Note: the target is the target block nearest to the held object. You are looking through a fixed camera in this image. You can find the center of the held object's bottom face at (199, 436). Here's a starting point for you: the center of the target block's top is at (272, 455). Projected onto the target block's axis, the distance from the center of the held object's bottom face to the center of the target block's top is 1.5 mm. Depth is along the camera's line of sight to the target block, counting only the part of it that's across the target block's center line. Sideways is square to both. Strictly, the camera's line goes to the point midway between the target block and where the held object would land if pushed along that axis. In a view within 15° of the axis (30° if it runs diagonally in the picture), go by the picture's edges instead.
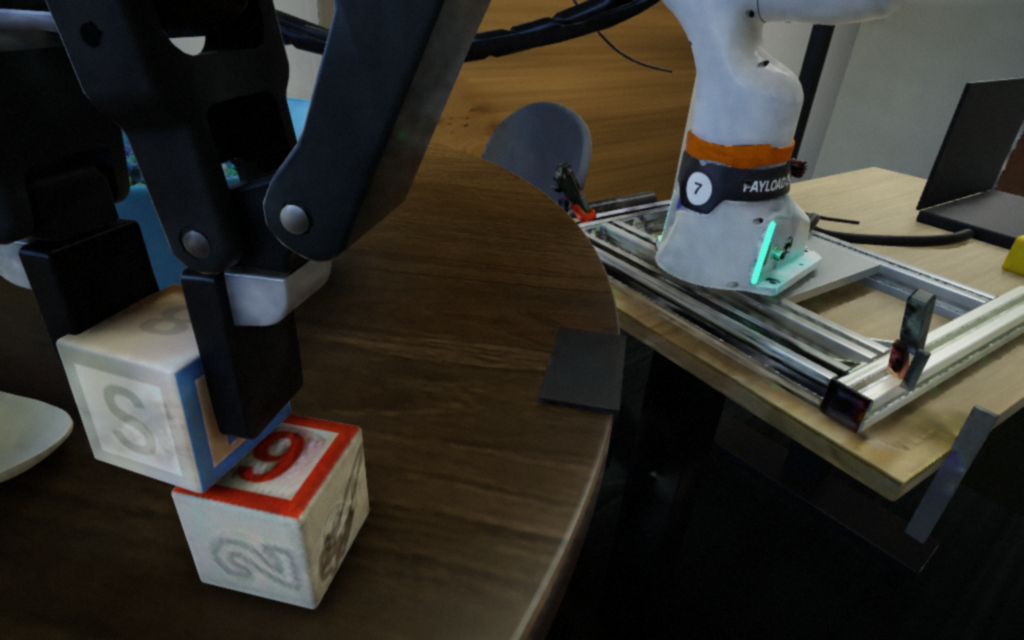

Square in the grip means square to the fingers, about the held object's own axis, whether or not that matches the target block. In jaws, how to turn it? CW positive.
-6°
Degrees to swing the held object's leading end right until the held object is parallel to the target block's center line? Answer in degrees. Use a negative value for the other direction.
1
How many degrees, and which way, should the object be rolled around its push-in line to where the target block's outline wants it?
6° counterclockwise.
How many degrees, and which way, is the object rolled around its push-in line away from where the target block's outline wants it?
6° clockwise.
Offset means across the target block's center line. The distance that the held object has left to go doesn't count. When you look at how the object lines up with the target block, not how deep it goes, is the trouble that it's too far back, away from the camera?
Yes
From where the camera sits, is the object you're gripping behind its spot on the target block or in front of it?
Behind
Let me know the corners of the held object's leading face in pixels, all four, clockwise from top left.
(93, 460), (198, 387), (293, 414), (202, 497)
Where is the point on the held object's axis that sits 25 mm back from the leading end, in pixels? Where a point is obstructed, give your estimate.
(175, 341)
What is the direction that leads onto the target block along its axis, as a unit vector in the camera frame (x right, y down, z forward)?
[-0.04, 0.87, 0.50]
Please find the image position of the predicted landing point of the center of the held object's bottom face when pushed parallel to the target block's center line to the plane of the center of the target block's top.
(201, 441)
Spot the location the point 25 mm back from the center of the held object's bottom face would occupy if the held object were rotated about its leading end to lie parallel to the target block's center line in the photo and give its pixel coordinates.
(172, 343)
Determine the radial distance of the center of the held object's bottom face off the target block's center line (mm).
18.0 mm
